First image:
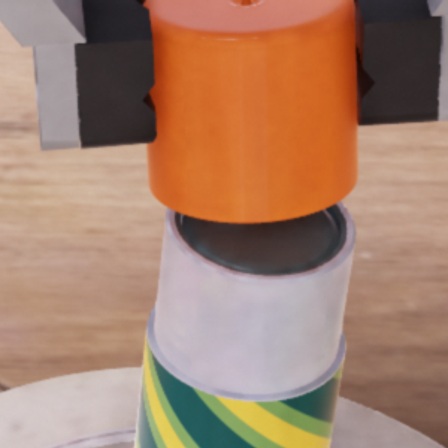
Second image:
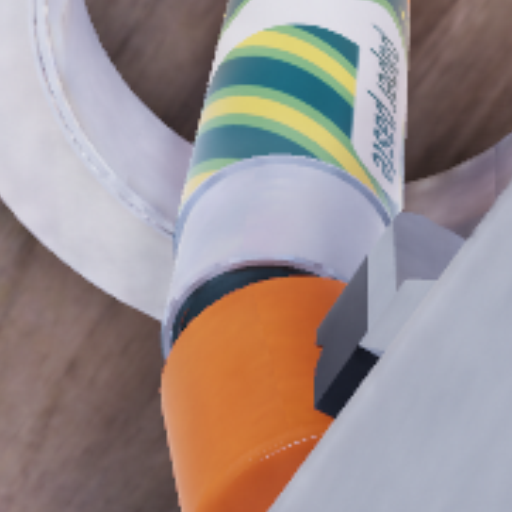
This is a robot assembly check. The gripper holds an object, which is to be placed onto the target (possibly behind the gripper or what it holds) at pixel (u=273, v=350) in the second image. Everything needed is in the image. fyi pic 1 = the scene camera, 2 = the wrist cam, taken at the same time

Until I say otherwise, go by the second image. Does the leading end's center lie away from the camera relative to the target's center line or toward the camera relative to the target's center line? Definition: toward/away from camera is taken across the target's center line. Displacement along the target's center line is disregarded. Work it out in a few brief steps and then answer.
The second image: leading end at [288, 380], target at [273, 350]
The first image: leading end at [253, 178], target at [261, 221]
Let g be the gap along the axis, d the offset away from the second image's camera, and s the offset to the right in the second image
s ≈ 1.9 mm
In the second image it looks 2.9 mm out along the axis: 0.6 g + 0.8 d - 0.01 s = 2.9
In the first image it looks -1.7 mm across the axis (right is positive): 0.82 d - 0.58 s = -1.7
Solving: g = 5.8 mm, d = -0.7 mm
Answer: toward

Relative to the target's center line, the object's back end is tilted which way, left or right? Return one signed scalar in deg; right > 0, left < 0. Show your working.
Leading end at [288, 380]
10 mm back along its center line: [304, 441]
If it were straight, that would be at [280, 441]
The difference has a component of 23.8 px right
At about 10.01 px/mm, that's 23.8 / 10.01 = 2.4 mm
Its back end leans asin(2.4 / 10) = 14° that way, so its leading end points left
Answer: 14
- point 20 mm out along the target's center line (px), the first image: [278, 92]
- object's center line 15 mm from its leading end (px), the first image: [249, 68]
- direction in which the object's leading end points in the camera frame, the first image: [0.07, 0.89, 0.46]
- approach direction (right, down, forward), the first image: [-0.06, 0.77, 0.63]
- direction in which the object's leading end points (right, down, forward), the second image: [-0.23, -0.57, 0.79]
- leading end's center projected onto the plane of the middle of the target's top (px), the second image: [292, 346]
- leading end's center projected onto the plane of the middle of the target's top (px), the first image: [248, 214]
